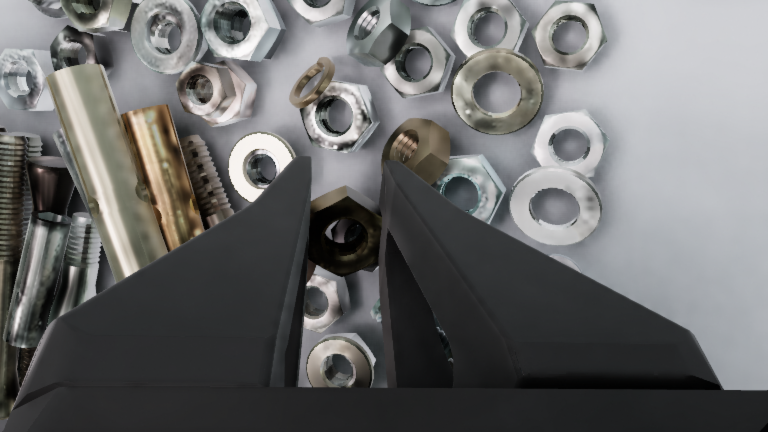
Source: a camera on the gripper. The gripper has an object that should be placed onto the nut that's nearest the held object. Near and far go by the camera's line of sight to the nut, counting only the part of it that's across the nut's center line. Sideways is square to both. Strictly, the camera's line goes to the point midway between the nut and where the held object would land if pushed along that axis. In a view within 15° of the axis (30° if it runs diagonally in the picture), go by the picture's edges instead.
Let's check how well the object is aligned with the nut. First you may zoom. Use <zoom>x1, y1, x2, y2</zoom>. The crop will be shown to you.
<zoom>290, 140, 470, 320</zoom>
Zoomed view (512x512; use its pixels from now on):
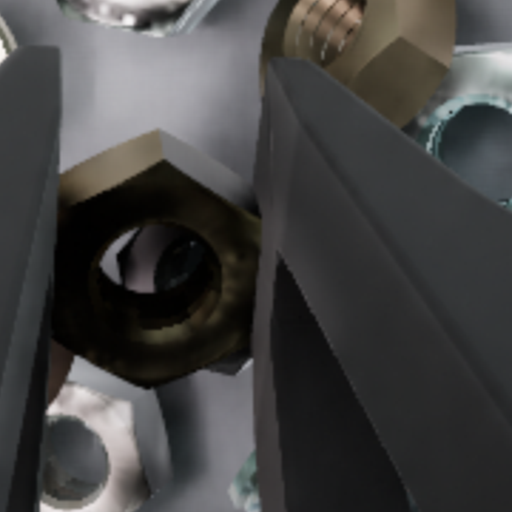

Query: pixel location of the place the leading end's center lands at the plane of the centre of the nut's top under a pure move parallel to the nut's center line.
(178, 224)

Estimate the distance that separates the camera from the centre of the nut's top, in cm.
14.3 cm

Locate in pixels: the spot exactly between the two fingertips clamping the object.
(158, 131)

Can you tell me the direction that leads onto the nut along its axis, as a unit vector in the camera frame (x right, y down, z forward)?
[0.29, -0.16, 0.94]

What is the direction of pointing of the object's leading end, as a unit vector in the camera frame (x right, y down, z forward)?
[-0.11, -0.39, 0.91]

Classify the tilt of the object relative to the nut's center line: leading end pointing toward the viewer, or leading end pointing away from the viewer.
Away

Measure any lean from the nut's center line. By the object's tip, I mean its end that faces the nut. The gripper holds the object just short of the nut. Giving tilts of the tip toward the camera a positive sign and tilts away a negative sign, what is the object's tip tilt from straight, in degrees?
-14°

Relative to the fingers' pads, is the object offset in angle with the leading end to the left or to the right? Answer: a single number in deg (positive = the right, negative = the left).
-1

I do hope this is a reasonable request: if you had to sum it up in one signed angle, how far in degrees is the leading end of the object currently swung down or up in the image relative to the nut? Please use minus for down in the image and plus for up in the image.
+23°

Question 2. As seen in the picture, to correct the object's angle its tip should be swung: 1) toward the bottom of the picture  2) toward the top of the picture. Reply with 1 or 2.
1

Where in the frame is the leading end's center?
(149, 238)
